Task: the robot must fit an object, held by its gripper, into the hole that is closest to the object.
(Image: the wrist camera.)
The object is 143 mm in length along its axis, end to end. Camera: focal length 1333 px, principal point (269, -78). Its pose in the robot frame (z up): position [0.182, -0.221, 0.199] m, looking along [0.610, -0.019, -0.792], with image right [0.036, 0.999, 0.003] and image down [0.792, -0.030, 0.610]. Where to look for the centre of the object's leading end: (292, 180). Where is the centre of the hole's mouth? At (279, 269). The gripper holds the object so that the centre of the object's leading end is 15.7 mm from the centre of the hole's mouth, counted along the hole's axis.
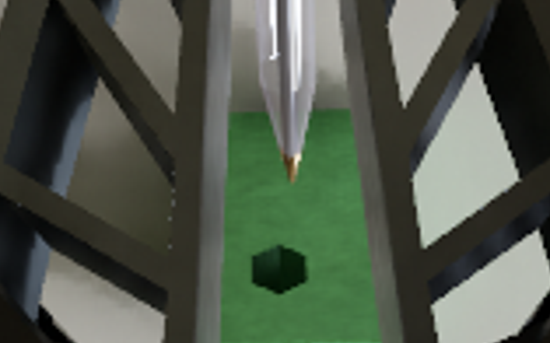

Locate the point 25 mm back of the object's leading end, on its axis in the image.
(286, 40)
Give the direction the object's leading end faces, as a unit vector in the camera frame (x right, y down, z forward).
[0.04, 0.78, 0.62]
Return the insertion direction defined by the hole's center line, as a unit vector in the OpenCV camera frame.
[0.04, 0.79, 0.61]
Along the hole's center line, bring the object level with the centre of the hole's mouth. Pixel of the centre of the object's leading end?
(295, 258)
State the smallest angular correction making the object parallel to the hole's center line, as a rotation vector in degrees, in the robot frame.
[0, -1, 0]
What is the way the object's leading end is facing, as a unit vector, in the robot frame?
[1.00, 0.00, -0.01]
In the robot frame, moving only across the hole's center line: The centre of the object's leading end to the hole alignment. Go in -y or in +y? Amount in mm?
-y, 2.2 mm
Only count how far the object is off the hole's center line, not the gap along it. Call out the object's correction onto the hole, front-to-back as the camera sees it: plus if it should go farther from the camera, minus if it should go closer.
-1.7 mm
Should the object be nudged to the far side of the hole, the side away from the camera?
No
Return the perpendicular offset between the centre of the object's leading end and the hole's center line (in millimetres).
2.8 mm
